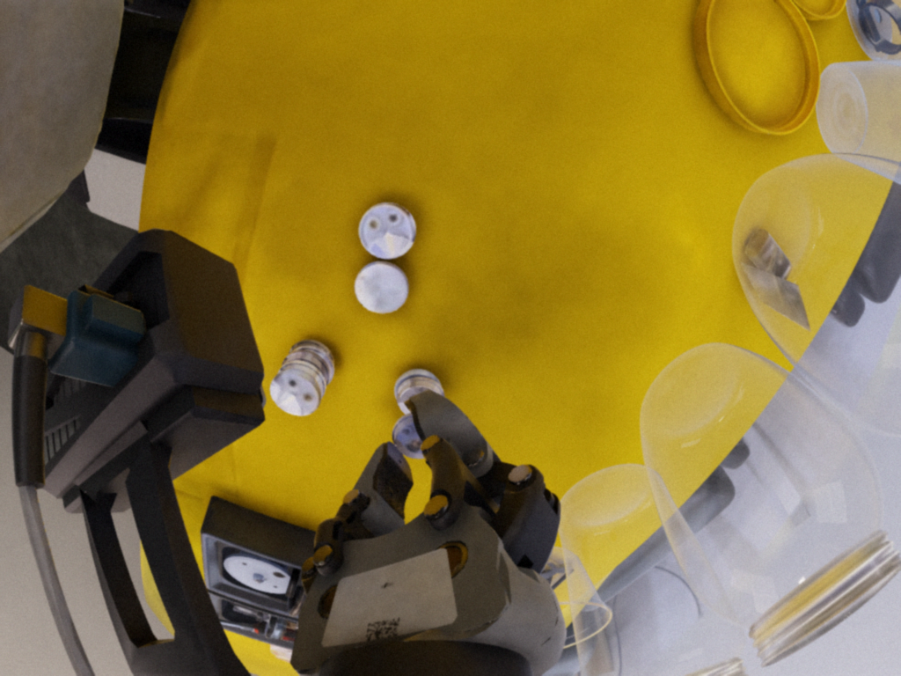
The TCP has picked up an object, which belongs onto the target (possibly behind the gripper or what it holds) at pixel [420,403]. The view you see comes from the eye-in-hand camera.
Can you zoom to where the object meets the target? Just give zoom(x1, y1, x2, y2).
zoom(350, 340, 480, 470)
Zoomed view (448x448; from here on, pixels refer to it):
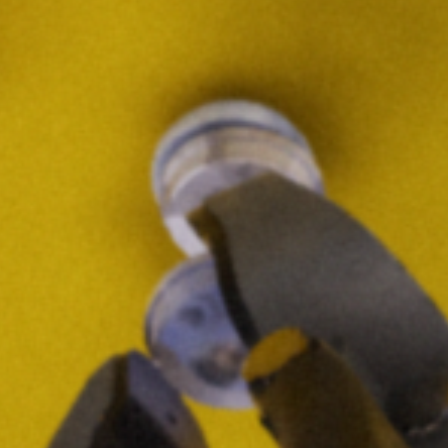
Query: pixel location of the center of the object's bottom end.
[235, 319]
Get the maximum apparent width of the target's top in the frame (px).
151 px
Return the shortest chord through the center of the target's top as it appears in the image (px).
118 px
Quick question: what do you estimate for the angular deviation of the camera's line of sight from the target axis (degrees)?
38 deg
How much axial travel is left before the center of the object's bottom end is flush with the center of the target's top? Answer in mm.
21.3 mm
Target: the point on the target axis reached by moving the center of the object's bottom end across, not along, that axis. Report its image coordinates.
[237, 310]
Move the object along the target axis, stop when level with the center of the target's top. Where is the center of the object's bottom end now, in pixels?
[239, 226]
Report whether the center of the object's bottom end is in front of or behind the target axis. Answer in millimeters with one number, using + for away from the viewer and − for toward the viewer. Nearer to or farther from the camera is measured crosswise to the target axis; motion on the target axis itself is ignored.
1.7
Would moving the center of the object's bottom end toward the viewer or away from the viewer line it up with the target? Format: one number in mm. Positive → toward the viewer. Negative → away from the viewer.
1.7
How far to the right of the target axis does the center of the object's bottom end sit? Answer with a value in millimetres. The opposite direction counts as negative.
-0.1
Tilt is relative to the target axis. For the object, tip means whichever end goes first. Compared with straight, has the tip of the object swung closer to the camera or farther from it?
farther
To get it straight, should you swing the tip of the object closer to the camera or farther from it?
closer
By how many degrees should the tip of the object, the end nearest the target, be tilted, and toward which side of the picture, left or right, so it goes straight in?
3° to the right
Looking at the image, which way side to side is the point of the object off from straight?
Left
